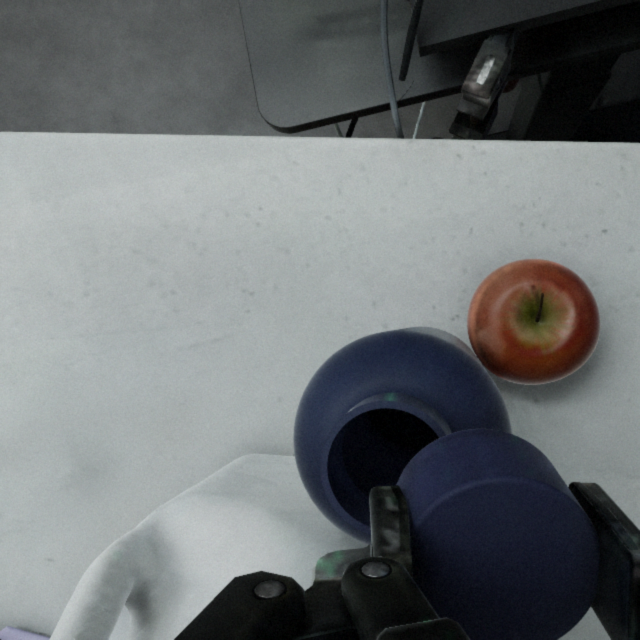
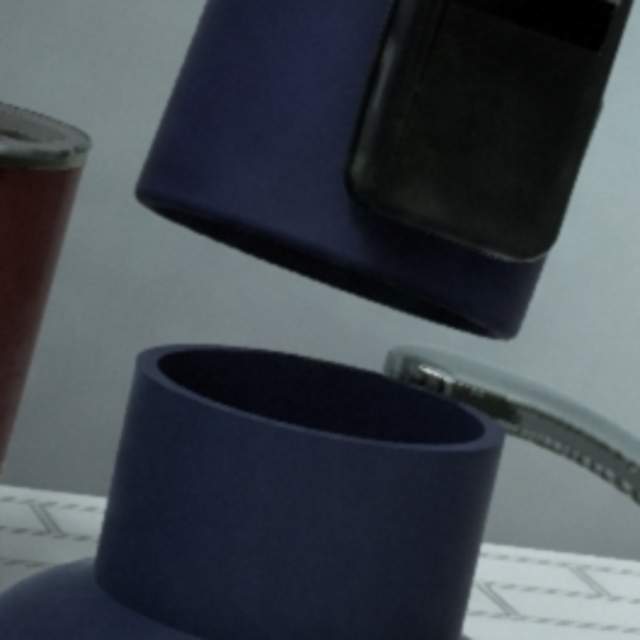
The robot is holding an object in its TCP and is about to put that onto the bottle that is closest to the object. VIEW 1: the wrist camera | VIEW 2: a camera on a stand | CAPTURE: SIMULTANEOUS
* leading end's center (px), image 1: [477, 507]
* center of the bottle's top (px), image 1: [387, 469]
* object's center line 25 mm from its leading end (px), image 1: [498, 564]
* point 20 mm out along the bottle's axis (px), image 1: [379, 487]
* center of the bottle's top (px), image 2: [322, 395]
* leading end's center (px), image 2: [323, 272]
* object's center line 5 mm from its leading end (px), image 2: [340, 227]
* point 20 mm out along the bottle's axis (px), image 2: [365, 195]
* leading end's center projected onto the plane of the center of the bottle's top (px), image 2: [307, 346]
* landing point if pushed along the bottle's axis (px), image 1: [476, 499]
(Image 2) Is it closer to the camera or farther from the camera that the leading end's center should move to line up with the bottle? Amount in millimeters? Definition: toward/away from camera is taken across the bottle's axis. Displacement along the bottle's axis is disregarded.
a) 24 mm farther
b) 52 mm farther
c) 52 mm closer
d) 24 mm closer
d
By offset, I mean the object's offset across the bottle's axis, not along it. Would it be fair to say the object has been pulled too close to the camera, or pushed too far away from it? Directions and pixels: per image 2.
pushed
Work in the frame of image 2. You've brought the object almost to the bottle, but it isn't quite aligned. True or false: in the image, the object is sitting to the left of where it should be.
True
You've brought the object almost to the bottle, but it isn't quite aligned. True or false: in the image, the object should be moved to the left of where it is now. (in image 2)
False
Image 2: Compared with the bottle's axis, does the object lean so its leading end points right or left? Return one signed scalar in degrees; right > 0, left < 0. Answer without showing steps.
-9
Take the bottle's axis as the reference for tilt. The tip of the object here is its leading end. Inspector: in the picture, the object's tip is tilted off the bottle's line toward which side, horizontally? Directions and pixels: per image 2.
Left
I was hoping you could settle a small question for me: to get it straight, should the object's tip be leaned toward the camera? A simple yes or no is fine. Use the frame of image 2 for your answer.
No
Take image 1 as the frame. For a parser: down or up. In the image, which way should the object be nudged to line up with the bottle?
up
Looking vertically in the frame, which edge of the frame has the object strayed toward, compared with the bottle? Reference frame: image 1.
The bottom edge
